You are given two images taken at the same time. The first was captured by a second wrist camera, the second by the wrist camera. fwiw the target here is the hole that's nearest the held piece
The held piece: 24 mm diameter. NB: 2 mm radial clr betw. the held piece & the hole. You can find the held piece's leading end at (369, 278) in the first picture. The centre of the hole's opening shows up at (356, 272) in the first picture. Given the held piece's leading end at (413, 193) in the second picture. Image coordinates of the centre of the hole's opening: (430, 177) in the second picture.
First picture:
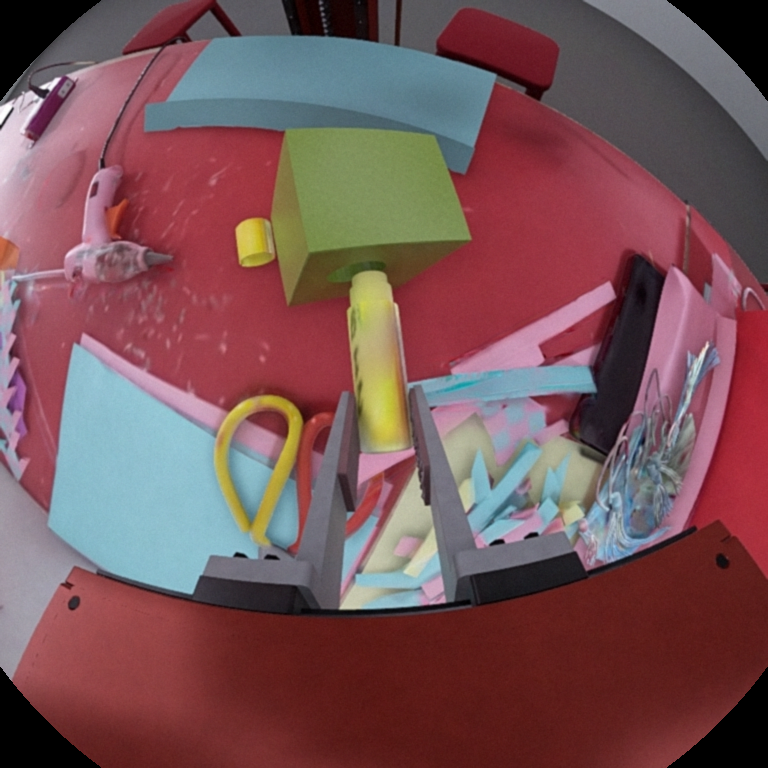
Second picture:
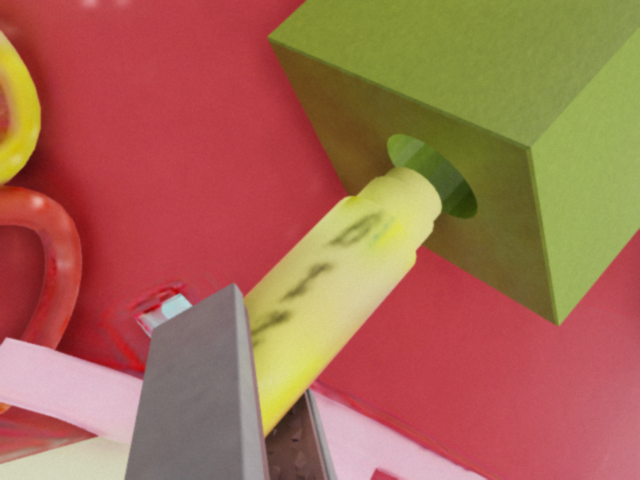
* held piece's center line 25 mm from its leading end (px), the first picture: (374, 326)
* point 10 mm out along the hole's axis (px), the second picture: (404, 206)
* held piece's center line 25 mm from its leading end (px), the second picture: (354, 257)
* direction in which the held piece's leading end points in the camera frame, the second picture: [0.63, -0.64, 0.44]
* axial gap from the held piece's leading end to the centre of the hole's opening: 2 mm
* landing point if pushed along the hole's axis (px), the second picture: (419, 187)
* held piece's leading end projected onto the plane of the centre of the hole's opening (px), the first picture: (368, 274)
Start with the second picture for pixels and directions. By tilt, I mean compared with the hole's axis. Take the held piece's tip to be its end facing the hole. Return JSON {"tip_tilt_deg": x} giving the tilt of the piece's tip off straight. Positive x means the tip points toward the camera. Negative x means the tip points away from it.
{"tip_tilt_deg": -14}
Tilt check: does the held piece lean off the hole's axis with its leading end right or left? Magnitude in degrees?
0°
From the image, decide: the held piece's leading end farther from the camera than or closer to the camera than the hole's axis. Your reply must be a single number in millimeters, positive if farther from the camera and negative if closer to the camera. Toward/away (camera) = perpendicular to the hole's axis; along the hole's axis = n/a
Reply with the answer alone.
10
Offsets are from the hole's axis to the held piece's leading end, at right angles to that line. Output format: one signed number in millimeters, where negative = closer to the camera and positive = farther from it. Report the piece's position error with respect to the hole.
10
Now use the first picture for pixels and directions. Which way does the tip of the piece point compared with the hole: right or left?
Right
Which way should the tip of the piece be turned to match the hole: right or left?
Left
